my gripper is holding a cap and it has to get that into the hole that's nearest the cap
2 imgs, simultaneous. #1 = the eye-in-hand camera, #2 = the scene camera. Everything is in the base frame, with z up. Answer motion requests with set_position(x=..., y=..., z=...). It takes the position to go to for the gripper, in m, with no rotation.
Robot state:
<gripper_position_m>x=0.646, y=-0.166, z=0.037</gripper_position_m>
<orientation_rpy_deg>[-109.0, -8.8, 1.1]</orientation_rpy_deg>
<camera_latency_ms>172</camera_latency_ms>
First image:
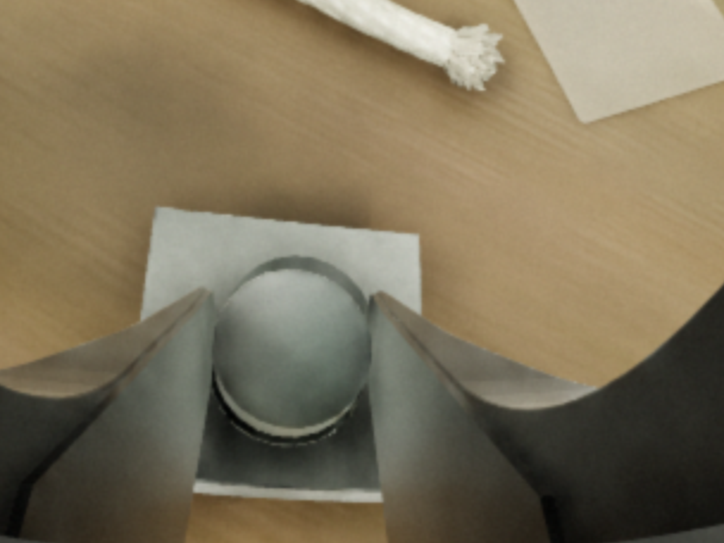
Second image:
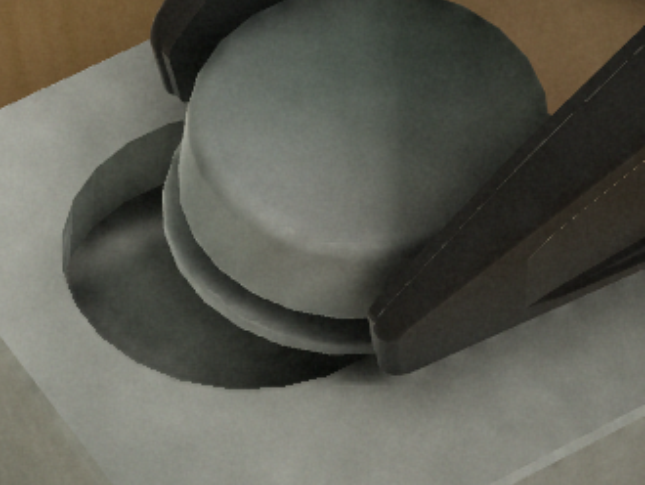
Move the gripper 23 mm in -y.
set_position(x=0.646, y=-0.189, z=0.037)
